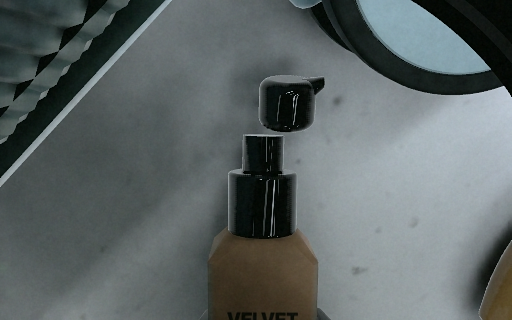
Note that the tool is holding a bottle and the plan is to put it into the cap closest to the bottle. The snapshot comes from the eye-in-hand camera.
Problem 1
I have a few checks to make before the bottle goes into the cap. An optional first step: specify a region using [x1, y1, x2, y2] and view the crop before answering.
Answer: [160, 40, 390, 270]
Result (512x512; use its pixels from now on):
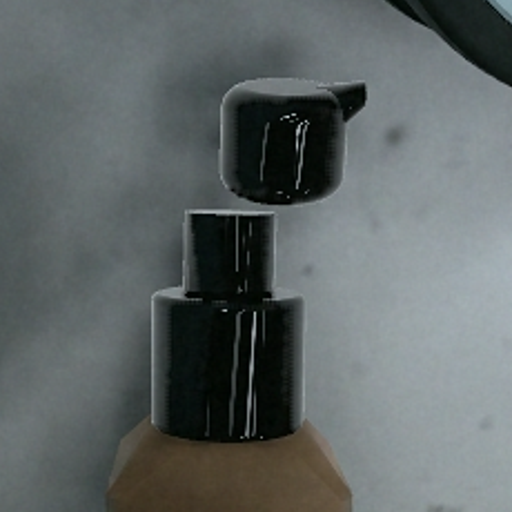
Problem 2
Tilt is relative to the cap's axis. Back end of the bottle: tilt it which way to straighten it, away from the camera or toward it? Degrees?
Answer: Away from the camera, 15°
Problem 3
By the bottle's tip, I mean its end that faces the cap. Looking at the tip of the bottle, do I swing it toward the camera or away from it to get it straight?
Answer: Toward
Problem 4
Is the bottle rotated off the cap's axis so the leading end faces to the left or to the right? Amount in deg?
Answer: 1 degree left
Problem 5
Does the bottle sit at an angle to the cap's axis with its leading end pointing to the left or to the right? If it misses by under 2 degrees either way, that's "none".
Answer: none
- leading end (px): x=230, y=211
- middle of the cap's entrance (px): x=280, y=191
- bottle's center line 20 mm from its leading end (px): x=228, y=371
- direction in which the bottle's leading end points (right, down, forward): [0.01, -1.00, -0.10]
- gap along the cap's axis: 3 mm
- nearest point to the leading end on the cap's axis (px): x=279, y=217
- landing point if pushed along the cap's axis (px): x=231, y=186
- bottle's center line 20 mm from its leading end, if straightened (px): x=226, y=359
